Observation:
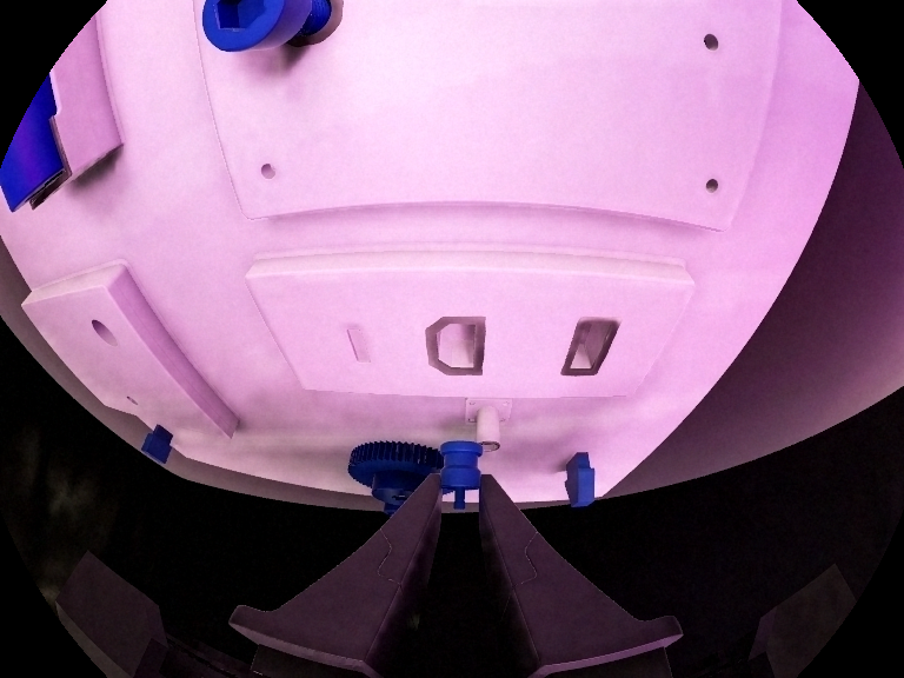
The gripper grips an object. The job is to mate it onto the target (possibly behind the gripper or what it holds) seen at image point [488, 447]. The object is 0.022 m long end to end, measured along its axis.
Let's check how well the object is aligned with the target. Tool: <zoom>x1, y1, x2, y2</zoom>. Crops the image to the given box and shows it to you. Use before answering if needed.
<zoom>400, 420, 530, 550</zoom>
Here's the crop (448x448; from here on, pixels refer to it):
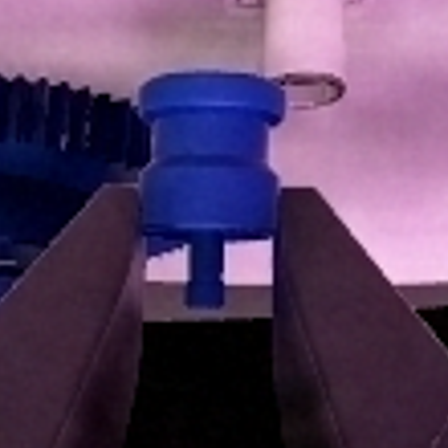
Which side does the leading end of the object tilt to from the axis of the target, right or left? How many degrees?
0°
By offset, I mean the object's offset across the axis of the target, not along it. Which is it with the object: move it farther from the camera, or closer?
Move it farther from the camera, 6.0 mm.
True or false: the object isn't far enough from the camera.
True
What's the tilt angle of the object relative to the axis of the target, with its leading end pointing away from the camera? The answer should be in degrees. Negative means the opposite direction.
-10
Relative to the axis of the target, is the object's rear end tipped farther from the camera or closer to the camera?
farther
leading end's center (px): [212, 87]
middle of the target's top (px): [305, 93]
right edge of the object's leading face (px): [286, 88]
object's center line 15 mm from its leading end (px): [206, 235]
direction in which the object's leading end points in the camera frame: [0.04, -0.84, 0.54]
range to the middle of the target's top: 12.3 cm
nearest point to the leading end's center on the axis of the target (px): [305, 111]
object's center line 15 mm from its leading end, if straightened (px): [207, 229]
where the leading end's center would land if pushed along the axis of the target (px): [213, 68]
